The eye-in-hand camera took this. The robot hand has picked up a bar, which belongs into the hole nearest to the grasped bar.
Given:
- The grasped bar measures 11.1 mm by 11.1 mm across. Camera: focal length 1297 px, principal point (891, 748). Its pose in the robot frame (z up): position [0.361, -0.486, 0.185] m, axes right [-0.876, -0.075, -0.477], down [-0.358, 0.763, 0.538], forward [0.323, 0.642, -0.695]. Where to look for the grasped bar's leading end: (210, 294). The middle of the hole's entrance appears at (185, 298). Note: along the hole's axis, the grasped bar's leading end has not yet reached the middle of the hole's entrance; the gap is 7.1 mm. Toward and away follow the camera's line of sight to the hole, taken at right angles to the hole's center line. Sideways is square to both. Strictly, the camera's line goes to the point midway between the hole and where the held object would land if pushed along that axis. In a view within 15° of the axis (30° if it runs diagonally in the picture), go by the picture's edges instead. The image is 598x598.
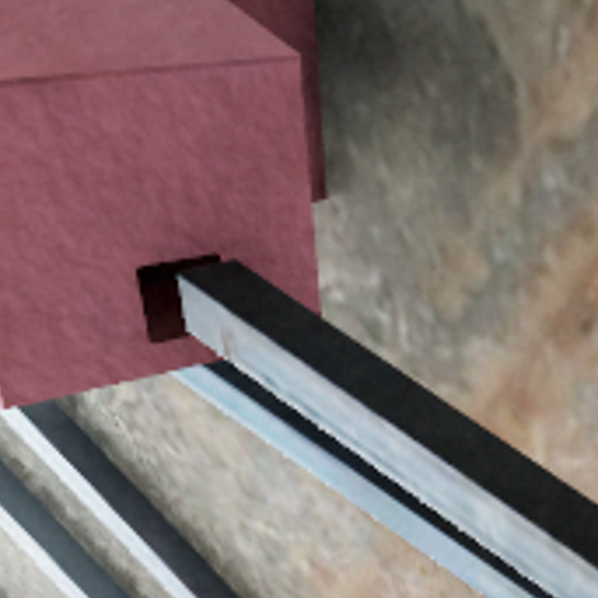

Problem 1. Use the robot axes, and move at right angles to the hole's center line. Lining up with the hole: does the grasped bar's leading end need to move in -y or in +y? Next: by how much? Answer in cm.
+y, 0.41 cm
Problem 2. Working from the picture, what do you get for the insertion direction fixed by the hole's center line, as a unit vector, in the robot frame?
[0.96, -0.18, -0.23]
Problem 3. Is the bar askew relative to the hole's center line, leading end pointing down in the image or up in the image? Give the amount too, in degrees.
Down, 5°
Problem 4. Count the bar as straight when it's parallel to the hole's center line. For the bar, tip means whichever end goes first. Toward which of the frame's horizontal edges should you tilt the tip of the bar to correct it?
Toward the top edge
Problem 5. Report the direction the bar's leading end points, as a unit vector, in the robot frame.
[0.98, -0.13, -0.16]
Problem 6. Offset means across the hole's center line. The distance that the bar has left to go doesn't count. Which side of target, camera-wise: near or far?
Near.
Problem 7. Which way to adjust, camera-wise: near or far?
Far.
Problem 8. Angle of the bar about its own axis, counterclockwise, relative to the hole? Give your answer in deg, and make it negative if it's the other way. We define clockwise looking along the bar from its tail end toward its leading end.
0
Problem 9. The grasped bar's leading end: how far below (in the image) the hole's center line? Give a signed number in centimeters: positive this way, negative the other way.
-0.36
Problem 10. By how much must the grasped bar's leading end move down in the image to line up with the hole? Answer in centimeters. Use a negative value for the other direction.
+0.36
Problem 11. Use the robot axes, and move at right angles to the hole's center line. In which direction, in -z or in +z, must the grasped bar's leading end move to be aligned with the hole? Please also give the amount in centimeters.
+z, 0.13 cm
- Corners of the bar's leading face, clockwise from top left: (174, 270), (236, 257), (245, 316), (185, 332)
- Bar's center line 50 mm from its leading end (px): (395, 423)
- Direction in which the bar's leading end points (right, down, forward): [-0.77, -0.53, 0.35]
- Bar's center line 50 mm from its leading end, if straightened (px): (376, 444)
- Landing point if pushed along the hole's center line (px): (189, 275)
